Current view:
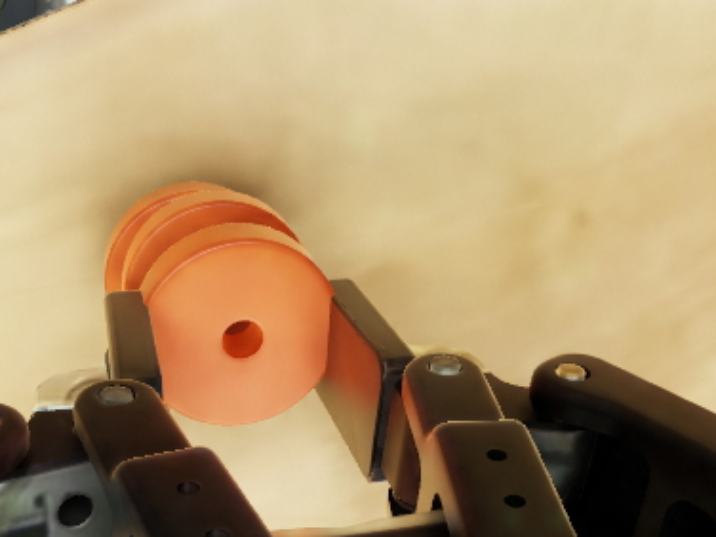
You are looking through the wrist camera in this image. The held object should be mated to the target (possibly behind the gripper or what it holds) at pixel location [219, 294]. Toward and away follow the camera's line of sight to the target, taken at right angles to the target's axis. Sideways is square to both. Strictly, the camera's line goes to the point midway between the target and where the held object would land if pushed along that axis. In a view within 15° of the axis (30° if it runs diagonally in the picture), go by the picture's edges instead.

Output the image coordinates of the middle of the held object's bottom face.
[230, 314]
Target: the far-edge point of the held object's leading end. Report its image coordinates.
[261, 393]
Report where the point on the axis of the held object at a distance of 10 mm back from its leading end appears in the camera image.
[240, 337]
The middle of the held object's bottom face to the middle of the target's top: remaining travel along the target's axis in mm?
6.1 mm
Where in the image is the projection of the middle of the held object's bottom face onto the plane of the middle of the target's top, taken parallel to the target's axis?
[226, 303]
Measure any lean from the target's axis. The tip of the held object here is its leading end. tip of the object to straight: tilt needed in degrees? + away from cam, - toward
+3°
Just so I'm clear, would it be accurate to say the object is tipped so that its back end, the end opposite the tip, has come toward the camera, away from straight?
No
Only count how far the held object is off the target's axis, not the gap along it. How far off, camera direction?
2.2 mm too far from the camera.
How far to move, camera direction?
2.2 mm toward the camera.
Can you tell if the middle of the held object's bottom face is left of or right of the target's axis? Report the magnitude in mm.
Right, 0.6 mm
